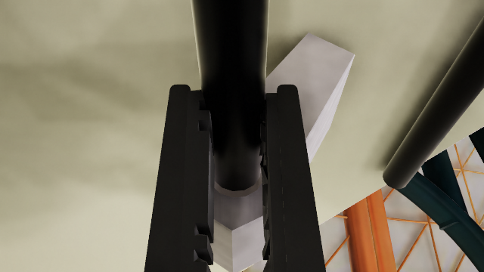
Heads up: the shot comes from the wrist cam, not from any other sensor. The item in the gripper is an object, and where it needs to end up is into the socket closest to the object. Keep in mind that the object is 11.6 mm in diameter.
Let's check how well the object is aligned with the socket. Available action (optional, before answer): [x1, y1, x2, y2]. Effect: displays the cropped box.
[130, 20, 330, 220]
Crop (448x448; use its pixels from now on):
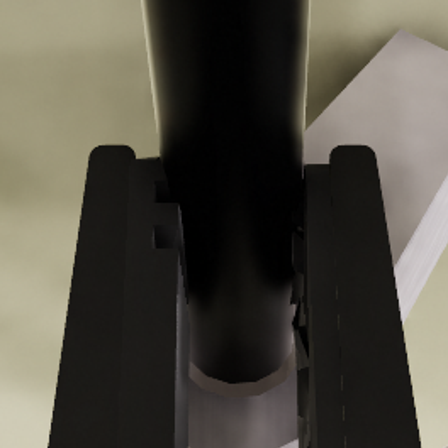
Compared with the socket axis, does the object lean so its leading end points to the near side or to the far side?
Near side
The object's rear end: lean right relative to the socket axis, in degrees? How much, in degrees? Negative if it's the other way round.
-1.0
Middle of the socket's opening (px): [238, 337]
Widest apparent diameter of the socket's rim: 129 px
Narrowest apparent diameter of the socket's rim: 115 px
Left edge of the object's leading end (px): [182, 335]
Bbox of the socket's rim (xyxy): [174, 282, 302, 397]
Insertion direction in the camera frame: [-0.01, 0.52, 0.86]
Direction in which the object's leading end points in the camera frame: [0.01, 0.60, 0.80]
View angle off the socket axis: 26.6°
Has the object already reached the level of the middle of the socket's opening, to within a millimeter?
Yes
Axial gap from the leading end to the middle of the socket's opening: 0.9 mm
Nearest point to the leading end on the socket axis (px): [238, 334]
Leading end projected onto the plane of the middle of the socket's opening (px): [238, 339]
